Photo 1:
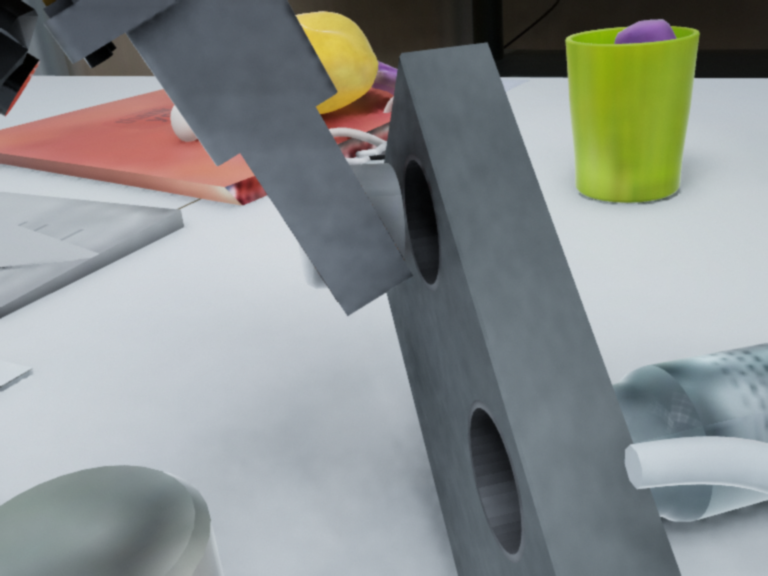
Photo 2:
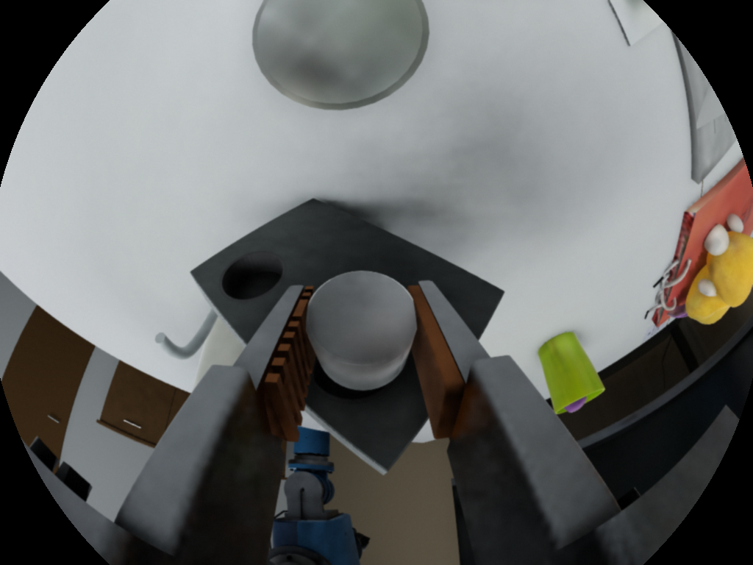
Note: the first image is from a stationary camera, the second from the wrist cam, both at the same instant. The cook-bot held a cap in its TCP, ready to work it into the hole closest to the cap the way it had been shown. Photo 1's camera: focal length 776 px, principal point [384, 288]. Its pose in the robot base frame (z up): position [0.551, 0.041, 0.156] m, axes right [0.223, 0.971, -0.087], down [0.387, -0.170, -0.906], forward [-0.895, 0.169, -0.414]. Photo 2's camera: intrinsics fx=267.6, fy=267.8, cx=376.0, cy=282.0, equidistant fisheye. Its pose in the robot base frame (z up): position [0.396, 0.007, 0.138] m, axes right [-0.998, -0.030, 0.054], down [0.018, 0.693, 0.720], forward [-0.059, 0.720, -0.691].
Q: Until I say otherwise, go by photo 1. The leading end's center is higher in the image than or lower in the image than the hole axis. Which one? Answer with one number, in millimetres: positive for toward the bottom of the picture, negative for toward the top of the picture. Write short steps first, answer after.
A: Leading end at [389, 223], hole at [420, 222]
Gap along the axis ≈ 6.2 mm
Pushed straight in, it lands at [416, 219]
Its miss has a component of 4.2 px toward the top of the picture
Scale that way ≈ 4.64 px/mm
Offset = 4.2 / 4.64 = 0.9 mm
So: -0.9
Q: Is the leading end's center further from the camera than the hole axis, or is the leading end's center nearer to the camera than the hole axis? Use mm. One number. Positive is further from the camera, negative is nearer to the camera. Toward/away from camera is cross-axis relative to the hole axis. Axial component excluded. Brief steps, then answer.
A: Photo 1: leading end at [389, 223], hole at [420, 222]
Photo 2: leading end at [362, 346], hole at [352, 357]
Let g be the gap along the axis, d the offset away from photo 1's camera, and s the offset downward in photo 1
s ≈ -0.9 mm
In photo 1 it looks 6.7 mm out along the axis: 0.97 g + 0.23 d = 6.7
In photo 2 it looks 3.3 mm across the axis (right is positive): 0.96 d - 0.27 s = 3.3
Solving: g = 6.2 mm, d = 3.2 mm
So: 3.2
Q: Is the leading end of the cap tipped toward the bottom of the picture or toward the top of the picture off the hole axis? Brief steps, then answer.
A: Leading end at [389, 223]
10 mm back along its center line: [344, 226]
If it were straight, that would be at [344, 230]
The difference has a component of 4.4 px toward the top of the picture
At about 4.68 px/mm, that's 4.4 / 4.68 = 0.9 mm
Its tail end leans asin(0.9 / 10) = 5° that way, so its leading end points toward the bottom of the picture
So: Down
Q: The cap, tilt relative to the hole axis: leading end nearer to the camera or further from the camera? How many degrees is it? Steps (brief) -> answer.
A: Leading end at [389, 223]
10 mm back along its center line: [344, 226]
If it were straight, that would be at [344, 230]
The difference has a component of 0.3 px nearer to the camera
At about 0.61 px/mm, that's 0.3 / 0.61 = 0.5 mm
Its tail end leans asin(0.5 / 10) = 3° that way, so its leading end points further from the camera
So: Further, 3°
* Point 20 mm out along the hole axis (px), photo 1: [329, 237]
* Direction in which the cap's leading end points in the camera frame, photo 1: [0.97, -0.08, 0.22]
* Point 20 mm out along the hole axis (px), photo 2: [348, 318]
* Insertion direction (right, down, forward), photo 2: [-0.03, 0.69, 0.72]
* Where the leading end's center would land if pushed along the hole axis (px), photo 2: [363, 356]
